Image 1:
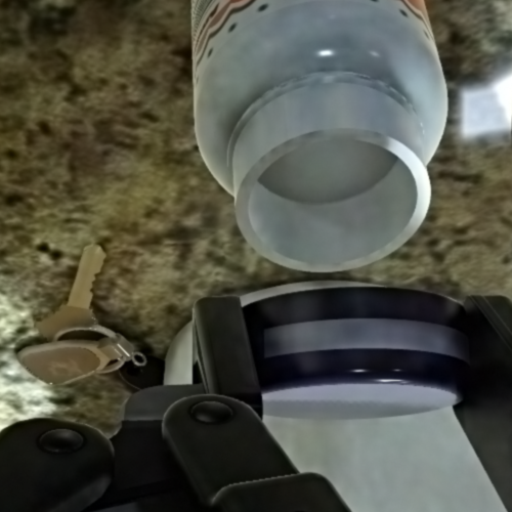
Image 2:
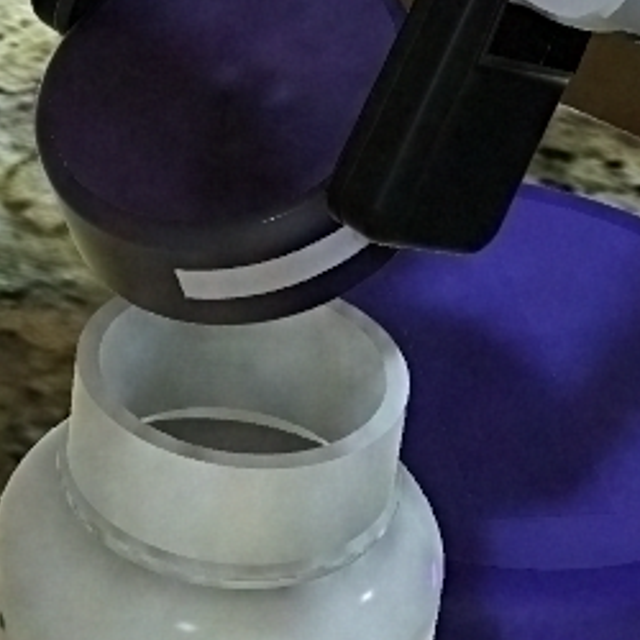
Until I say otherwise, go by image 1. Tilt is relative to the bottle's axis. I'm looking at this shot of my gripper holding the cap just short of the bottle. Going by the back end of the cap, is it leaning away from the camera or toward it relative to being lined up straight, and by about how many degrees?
Away from the camera, 26°
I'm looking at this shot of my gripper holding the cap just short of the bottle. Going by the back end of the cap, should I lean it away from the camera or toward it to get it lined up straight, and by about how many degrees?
Toward the camera, 26°
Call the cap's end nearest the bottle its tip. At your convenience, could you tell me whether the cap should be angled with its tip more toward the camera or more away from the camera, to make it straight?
Away
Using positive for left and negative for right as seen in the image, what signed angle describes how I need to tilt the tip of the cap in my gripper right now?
6°
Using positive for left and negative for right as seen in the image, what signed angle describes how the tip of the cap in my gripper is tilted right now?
-6°
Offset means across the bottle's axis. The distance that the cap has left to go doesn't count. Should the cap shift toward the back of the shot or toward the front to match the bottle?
Toward the front
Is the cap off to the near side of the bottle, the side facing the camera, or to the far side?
far
